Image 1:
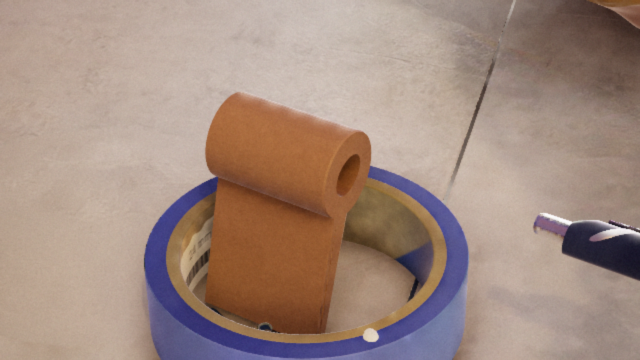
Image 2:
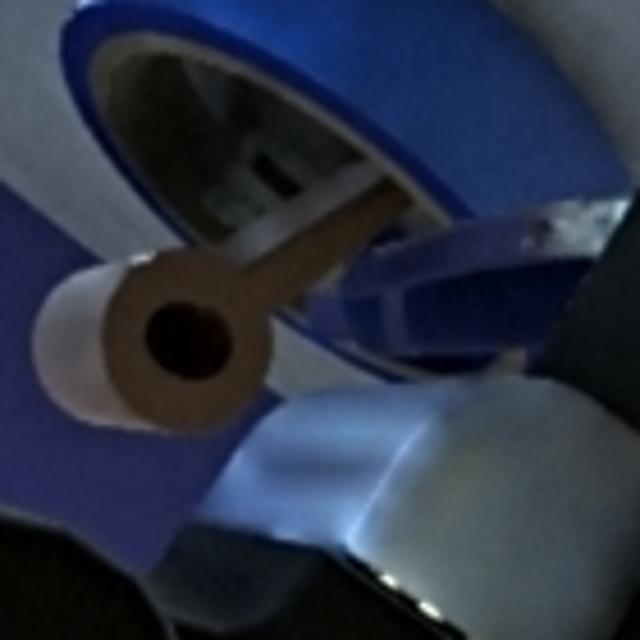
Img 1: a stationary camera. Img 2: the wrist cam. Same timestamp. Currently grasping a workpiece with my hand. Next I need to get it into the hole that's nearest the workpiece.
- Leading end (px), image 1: (536, 222)
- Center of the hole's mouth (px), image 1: (348, 175)
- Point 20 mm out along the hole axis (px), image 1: (410, 196)
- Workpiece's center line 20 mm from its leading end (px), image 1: (605, 246)
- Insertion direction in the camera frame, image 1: [-0.85, -0.30, 0.44]
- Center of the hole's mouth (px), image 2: (189, 340)
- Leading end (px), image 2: (326, 310)
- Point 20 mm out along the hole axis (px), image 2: (242, 336)
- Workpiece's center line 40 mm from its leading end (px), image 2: (551, 281)
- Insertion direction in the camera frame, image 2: [-0.52, 0.08, 0.85]
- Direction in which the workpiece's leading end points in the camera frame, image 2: [-0.53, 0.10, 0.84]
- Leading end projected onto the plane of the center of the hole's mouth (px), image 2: (155, 328)
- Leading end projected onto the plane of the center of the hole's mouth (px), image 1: (357, 161)

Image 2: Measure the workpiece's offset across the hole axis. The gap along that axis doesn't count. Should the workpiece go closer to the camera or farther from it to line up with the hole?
Farther

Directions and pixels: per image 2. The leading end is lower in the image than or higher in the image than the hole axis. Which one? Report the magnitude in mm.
Higher, 2.1 mm

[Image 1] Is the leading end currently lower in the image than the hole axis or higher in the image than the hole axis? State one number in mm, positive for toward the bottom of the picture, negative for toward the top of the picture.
-4.6

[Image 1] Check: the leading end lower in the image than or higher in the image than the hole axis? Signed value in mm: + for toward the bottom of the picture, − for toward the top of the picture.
-4.6
